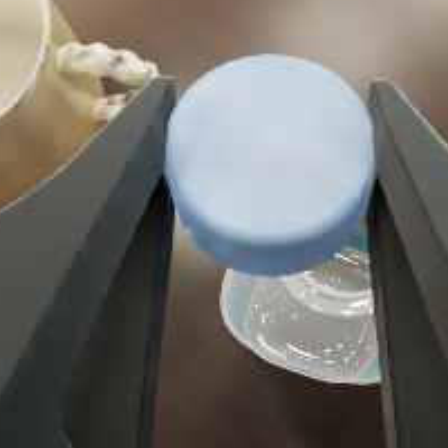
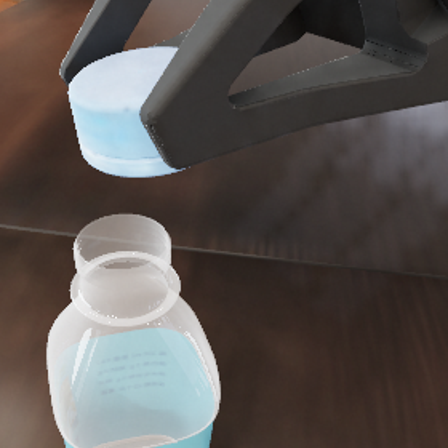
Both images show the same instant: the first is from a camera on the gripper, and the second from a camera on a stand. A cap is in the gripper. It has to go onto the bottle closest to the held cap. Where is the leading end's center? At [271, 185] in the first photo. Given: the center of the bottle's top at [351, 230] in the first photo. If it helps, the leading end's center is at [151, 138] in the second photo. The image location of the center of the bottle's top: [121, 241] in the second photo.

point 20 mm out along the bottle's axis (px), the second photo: [117, 178]
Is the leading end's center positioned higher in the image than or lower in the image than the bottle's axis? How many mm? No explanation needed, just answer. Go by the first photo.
1 mm lower
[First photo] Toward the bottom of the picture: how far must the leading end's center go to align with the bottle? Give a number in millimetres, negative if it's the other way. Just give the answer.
-1
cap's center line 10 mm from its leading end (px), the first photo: [270, 159]
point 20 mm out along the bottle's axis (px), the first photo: [361, 207]
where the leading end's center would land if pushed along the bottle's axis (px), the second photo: [156, 270]
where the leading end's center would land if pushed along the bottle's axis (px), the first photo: [274, 233]
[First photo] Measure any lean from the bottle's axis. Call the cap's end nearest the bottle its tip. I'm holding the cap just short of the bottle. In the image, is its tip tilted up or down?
Down
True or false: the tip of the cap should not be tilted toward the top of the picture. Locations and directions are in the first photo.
False
